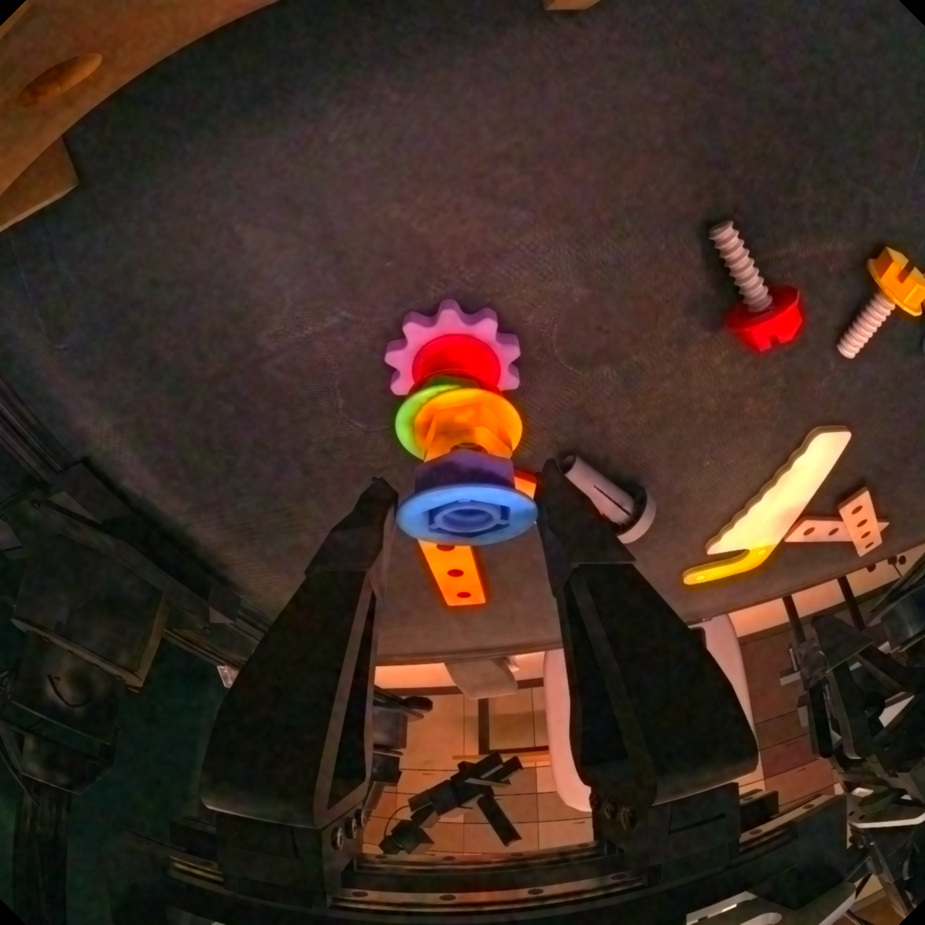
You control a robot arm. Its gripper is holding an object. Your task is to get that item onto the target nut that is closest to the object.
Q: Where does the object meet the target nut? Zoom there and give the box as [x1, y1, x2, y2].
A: [330, 310, 600, 580]
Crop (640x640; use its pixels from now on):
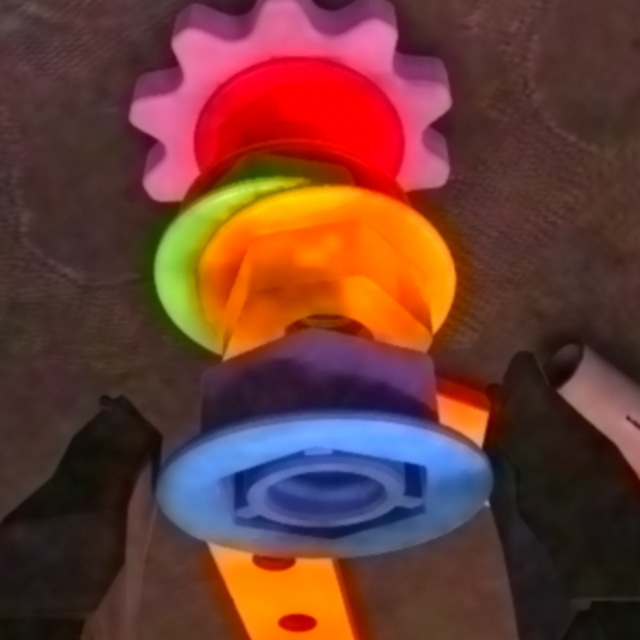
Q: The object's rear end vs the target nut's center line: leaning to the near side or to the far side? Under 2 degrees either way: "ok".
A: Far side
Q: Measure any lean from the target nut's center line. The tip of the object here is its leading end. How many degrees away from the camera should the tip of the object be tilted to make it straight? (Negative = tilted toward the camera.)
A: 11°
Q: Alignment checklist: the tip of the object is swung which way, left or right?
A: left
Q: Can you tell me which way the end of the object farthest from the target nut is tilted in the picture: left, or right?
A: Right
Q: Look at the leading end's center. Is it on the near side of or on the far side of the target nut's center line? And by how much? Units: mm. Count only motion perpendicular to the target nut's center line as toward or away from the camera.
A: 10 mm to the near side
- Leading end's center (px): (321, 394)
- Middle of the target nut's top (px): (326, 351)
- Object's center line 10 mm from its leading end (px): (324, 478)
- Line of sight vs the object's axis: 61 degrees
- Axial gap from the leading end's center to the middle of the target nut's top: 15 mm
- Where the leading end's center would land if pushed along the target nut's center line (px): (320, 296)
